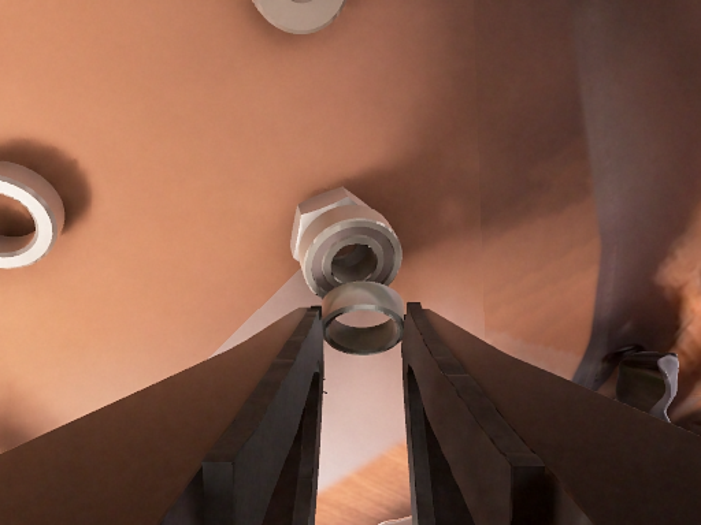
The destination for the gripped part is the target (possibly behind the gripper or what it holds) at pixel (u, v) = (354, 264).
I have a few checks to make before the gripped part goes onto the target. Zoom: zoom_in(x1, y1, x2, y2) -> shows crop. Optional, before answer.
zoom_in(260, 160, 530, 430)
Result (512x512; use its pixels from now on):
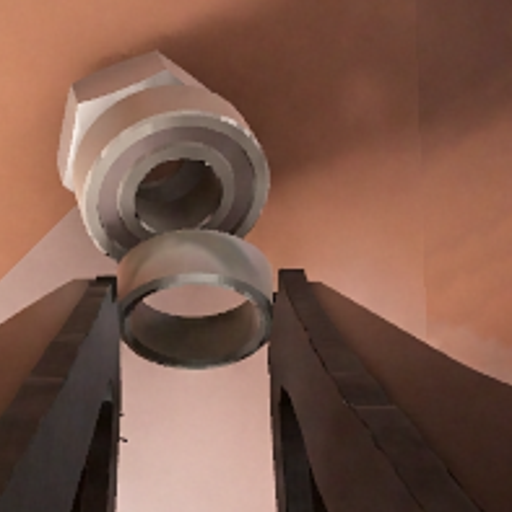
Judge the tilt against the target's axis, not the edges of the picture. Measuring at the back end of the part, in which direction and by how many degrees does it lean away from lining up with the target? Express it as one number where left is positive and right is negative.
+16°
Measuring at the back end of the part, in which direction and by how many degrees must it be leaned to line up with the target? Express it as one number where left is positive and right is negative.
-16°
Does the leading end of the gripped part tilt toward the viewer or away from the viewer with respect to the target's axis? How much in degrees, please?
Toward, 10°
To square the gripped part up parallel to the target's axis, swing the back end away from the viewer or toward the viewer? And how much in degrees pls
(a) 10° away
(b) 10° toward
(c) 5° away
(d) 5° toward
b
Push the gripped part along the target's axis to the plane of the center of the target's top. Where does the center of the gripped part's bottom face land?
[185, 255]
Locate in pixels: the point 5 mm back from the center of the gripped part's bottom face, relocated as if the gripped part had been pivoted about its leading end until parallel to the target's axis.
[205, 304]
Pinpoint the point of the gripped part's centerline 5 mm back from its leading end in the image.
[194, 312]
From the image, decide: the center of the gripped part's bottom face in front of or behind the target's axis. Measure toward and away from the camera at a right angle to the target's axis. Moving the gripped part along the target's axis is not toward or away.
Behind
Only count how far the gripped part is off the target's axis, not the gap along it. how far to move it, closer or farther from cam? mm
closer, 8 mm
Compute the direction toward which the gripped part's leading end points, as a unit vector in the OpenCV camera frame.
[0.00, -0.73, 0.68]
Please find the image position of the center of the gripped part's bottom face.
[194, 276]
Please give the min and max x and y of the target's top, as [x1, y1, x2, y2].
[83, 112, 271, 276]
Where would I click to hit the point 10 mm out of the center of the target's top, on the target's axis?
[200, 249]
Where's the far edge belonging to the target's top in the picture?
[206, 268]
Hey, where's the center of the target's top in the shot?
[178, 198]
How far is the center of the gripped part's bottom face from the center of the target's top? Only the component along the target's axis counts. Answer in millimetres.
4 mm
